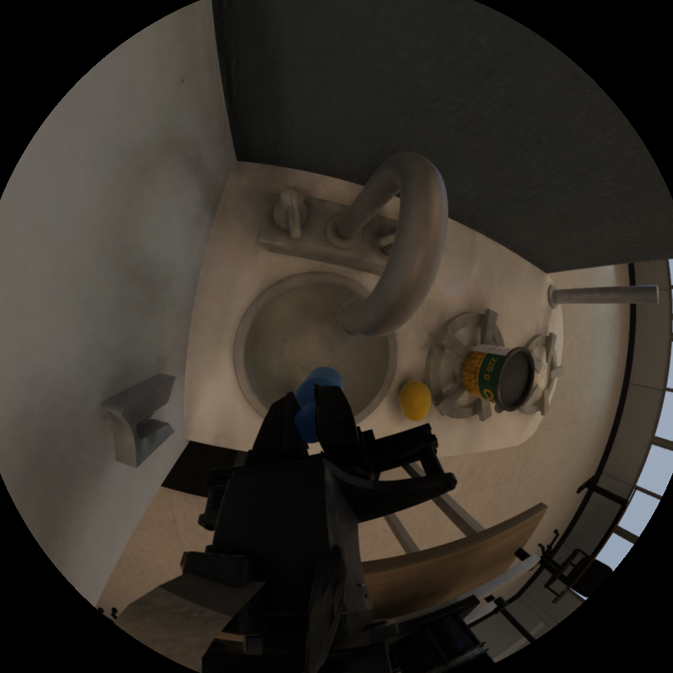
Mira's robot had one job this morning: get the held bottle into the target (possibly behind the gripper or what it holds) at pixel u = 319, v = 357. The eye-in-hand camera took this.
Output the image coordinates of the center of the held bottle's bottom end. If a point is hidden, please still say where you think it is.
[324, 384]
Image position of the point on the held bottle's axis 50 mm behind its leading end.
[319, 398]
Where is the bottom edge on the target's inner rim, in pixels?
[320, 427]
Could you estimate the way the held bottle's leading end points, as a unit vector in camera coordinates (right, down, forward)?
[0.02, 0.00, 1.00]
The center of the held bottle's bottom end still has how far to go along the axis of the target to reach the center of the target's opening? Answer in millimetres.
Hard to tell from nearly end-on: roughly 2 to 26 mm. A side view would settle it.
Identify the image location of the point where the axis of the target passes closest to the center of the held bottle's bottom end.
[323, 361]
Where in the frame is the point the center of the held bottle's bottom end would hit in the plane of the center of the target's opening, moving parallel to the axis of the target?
[321, 379]
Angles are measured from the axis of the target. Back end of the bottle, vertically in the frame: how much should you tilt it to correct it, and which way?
4°, down
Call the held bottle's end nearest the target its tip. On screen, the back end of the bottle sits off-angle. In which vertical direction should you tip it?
Down
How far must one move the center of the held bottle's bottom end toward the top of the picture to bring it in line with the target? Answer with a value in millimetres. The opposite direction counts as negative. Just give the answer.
21.0
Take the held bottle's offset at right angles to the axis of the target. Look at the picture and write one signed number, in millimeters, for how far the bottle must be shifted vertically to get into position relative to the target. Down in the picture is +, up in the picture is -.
-21.0 mm
